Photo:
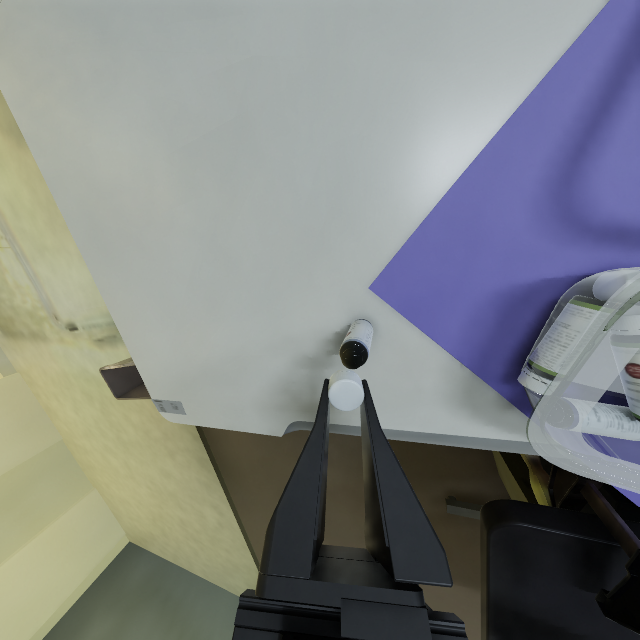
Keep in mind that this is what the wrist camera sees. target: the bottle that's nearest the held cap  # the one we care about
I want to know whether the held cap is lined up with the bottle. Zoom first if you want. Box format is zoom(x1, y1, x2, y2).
zoom(300, 330, 400, 430)
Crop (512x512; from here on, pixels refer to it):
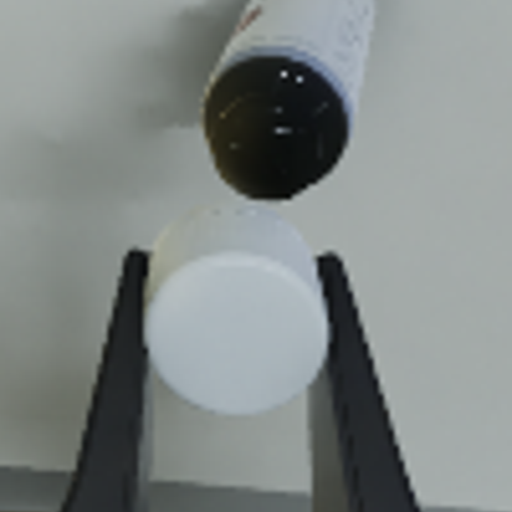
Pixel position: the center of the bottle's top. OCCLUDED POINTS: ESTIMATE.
(263, 155)
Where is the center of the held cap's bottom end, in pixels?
(230, 275)
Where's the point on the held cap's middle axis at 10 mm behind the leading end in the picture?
(234, 321)
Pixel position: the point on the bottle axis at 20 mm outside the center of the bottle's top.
(238, 229)
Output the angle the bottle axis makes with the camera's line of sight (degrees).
31.0°
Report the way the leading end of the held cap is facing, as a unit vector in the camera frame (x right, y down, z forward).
[0.08, -0.23, 0.97]
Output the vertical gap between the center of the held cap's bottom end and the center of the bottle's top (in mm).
26.7 mm
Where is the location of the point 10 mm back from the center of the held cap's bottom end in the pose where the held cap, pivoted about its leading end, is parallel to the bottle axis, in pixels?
(214, 326)
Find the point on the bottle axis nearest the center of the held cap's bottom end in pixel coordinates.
(228, 259)
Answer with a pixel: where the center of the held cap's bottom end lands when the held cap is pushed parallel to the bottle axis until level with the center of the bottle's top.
(265, 169)
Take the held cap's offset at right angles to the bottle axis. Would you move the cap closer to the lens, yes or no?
Yes
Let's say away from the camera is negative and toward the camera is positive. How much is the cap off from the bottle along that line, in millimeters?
-2.2 mm
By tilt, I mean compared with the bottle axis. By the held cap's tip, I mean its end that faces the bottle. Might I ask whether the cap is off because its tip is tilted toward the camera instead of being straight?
No
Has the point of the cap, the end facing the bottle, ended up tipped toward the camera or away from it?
Away from it
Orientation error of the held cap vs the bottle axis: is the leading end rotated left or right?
left
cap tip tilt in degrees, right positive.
-11.7
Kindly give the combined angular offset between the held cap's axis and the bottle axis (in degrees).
14.6°
